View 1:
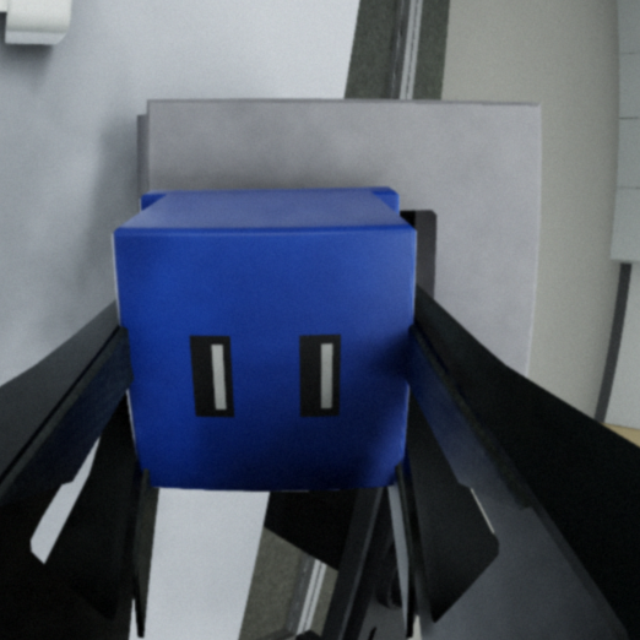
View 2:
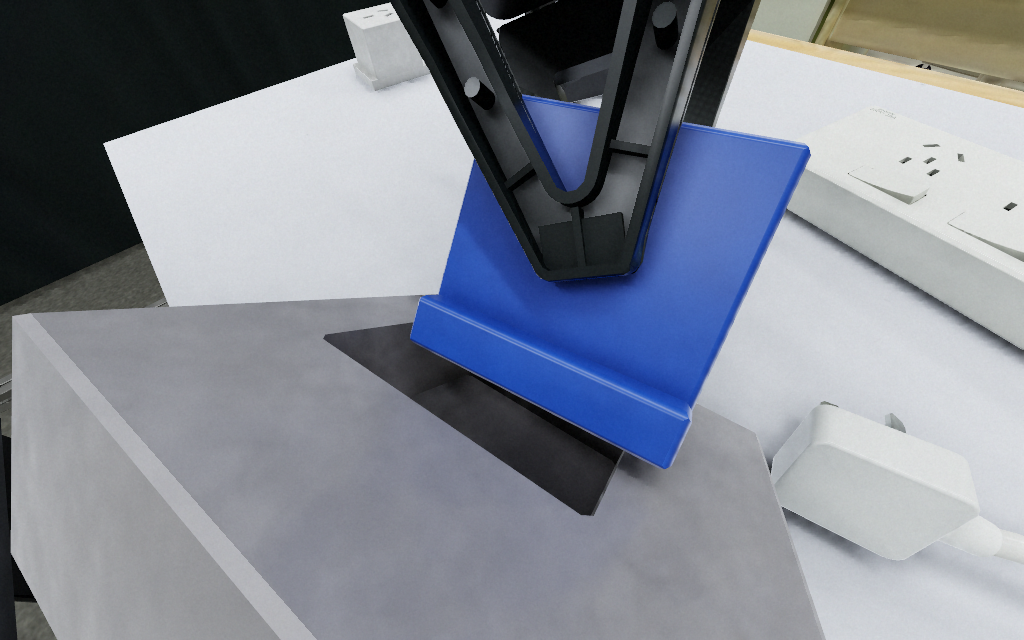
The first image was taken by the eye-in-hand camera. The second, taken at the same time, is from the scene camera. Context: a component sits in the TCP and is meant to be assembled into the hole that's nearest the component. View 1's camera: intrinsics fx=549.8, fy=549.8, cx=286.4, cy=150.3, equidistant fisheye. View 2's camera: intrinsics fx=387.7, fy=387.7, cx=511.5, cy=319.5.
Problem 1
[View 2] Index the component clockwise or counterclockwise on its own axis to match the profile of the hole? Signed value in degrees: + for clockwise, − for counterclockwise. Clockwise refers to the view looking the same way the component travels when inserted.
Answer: 0.8

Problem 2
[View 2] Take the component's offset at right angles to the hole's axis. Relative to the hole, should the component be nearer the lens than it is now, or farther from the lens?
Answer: Nearer

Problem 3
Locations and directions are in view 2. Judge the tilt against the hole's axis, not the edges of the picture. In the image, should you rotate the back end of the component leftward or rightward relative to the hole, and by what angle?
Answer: Rightward, 3.3°

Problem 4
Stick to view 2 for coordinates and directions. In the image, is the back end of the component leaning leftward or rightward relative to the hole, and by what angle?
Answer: Leftward, 3.3°

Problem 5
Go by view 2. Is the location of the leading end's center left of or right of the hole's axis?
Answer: Right

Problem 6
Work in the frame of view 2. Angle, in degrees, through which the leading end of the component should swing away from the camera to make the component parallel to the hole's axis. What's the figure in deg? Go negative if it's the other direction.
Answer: 1.1
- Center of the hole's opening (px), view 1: x=316, y=313
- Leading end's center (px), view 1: x=271, y=289
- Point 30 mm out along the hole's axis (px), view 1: x=326, y=361
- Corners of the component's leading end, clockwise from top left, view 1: x=148, y=189, x=392, y=185, x=387, y=375, x=161, y=377
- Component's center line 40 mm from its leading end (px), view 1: x=266, y=366
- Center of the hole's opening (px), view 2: x=519, y=370
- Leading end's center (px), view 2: x=569, y=365
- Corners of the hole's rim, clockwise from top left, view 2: x=318, y=335, x=491, y=311, x=652, y=393, x=590, y=521
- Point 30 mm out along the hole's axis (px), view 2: x=577, y=225
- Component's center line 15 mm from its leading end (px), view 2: x=593, y=299
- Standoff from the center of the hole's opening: 2.5 mm
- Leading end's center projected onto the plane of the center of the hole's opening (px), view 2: x=565, y=375
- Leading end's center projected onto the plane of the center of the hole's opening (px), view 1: x=271, y=286
